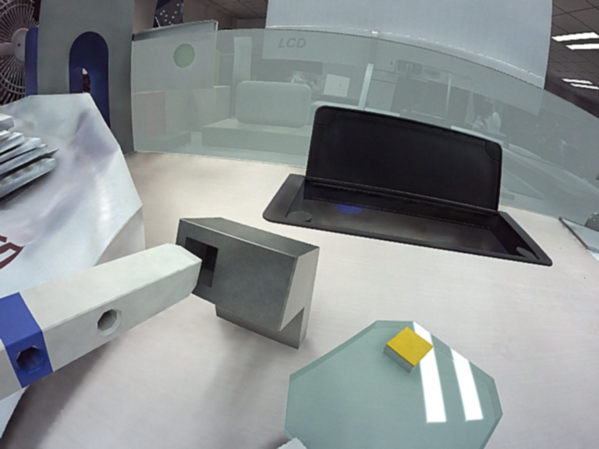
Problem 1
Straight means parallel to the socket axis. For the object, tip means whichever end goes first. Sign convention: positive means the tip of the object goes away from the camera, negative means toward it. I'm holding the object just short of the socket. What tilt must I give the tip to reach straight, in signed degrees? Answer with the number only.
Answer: 4
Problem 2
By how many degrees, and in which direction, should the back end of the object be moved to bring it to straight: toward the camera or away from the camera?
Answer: 4°, toward the camera
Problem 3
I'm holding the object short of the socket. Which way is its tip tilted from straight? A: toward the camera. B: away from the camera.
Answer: A
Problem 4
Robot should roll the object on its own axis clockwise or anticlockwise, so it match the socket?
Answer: anticlockwise
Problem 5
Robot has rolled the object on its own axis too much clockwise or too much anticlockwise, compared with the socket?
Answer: clockwise
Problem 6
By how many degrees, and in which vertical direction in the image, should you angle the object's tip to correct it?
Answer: 7° down
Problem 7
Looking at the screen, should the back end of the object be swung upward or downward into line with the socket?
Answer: upward
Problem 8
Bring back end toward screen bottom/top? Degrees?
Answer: Toward screen top, 7°
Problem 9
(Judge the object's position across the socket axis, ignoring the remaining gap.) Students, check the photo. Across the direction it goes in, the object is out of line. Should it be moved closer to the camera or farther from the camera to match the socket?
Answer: Closer
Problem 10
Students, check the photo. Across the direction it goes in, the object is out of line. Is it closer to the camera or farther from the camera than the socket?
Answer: Farther
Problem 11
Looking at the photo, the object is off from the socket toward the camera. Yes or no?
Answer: No
